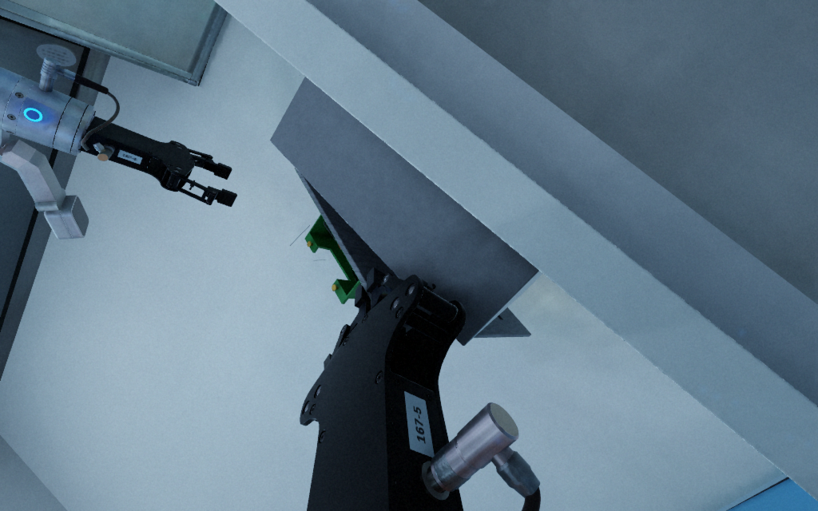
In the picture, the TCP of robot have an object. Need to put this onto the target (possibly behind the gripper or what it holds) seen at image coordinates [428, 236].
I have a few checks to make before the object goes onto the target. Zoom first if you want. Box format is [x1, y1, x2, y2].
[190, 10, 670, 490]
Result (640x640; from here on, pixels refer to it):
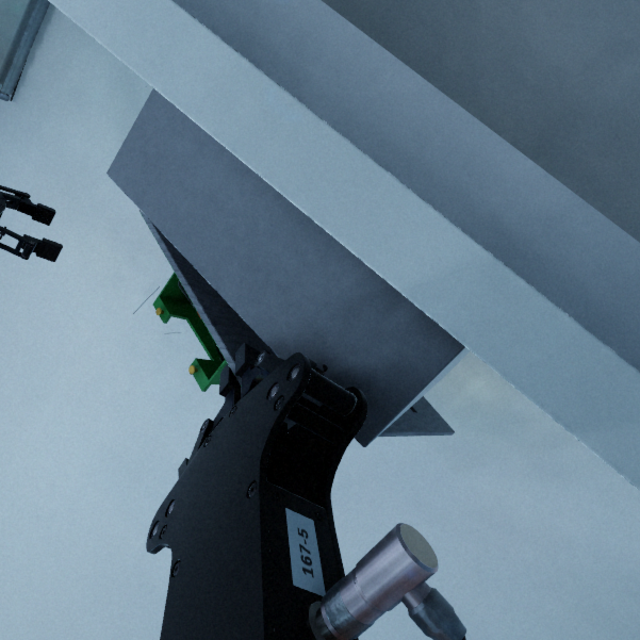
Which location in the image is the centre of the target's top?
(318, 301)
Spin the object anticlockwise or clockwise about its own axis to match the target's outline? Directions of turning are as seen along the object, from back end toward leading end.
Clockwise
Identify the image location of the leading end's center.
(316, 332)
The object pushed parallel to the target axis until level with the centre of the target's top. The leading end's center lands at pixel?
(331, 315)
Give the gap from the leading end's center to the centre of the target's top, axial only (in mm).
16
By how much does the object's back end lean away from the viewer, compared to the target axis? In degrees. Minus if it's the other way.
0
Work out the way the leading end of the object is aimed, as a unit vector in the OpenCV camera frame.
[0.61, -0.72, -0.31]
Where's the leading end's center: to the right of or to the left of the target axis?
Right
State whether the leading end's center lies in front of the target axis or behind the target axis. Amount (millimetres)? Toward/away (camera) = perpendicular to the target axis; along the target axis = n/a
Unclear from this view: somewhere between 14 mm in front and 0 mm. I'd look again from closer, or from another side.
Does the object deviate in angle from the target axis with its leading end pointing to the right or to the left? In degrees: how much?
1° right
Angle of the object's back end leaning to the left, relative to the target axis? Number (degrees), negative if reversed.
1
